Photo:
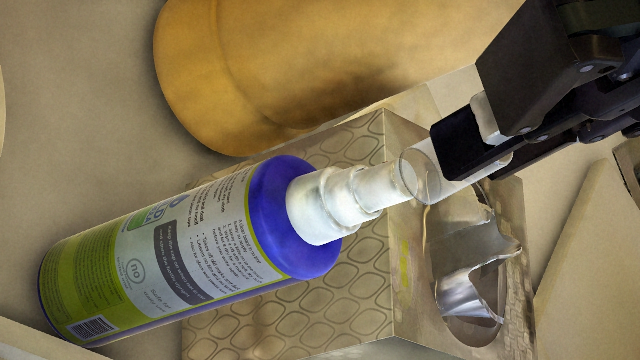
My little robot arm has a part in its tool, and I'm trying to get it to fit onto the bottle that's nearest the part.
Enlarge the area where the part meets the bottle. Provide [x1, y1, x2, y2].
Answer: [360, 140, 460, 240]
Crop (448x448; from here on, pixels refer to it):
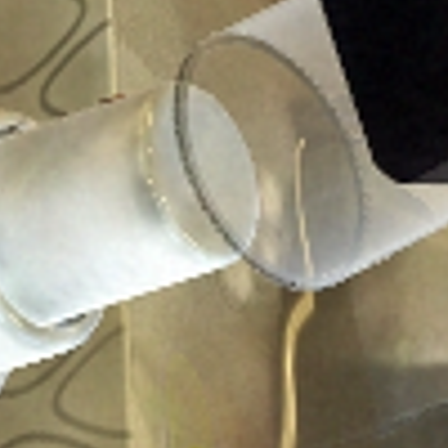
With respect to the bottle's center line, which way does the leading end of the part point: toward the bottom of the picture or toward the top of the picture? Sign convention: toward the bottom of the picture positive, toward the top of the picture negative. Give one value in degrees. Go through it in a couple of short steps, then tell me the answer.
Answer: Leading end at (269, 161)
10 mm back along its center line: (358, 116)
If it were straight, that would be at (365, 127)
The difference has a component of 12.9 px toward the top of the picture
At about 12.19 px/mm, that's 12.9 / 12.19 = 1.1 mm
Its back end leans asin(1.1 / 10) = 6° that way, so its leading end points toward the bottom of the picture
Answer: 6
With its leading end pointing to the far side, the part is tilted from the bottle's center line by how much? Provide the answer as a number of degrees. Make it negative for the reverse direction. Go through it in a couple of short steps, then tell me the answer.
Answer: If it were straight, the part would be seen about 57° from end-on
It's seen about 55° from end-on
Its back end leans 57 - 55 = 2° to the near side, so its leading end points to the far side
Answer: 2
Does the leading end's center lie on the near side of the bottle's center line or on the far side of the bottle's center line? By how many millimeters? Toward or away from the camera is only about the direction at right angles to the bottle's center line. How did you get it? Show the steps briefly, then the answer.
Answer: Leading end at (269, 161), bottle at (204, 170)
Gap along the axis ≈ 3.9 mm
Pushed straight on, it lands at (232, 174)
Its miss has a component of 24.7 px to the far side
Scale that way ≈ 6.67 px/mm
Offset = 24.7 / 6.67 = 3.7 mm
Answer: 3.7 mm to the far side
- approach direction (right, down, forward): [-0.75, 0.28, 0.60]
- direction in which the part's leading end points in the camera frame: [-0.68, 0.37, 0.63]
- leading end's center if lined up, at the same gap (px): (241, 156)
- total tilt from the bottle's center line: 7°
